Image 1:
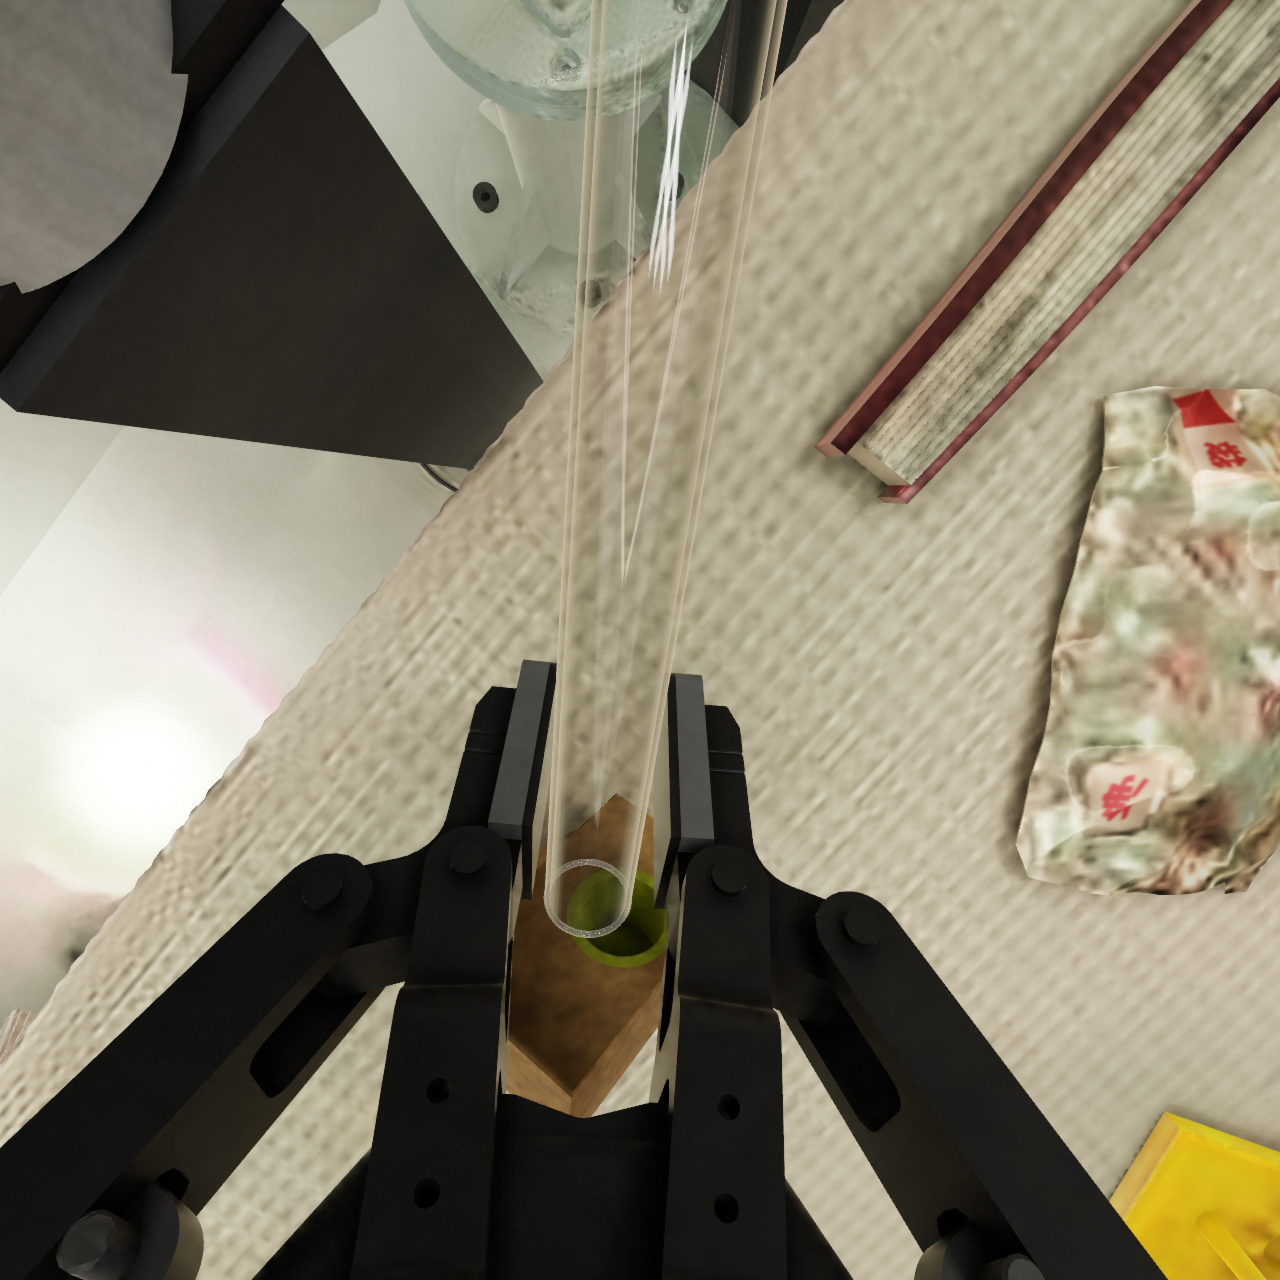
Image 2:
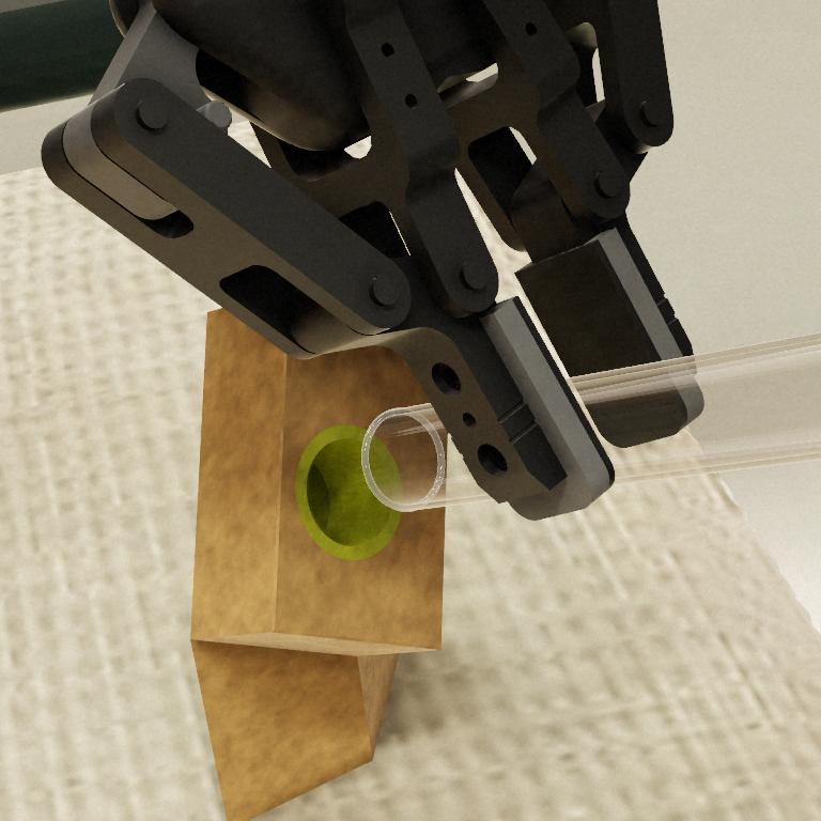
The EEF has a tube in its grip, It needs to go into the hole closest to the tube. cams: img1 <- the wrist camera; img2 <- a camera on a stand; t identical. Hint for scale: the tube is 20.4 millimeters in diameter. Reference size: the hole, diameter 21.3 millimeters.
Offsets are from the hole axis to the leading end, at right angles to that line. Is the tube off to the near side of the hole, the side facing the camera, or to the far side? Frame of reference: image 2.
far

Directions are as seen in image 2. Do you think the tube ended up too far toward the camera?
No

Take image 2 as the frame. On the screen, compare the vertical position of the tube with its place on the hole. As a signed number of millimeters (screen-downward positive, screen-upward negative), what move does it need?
+4.5 mm
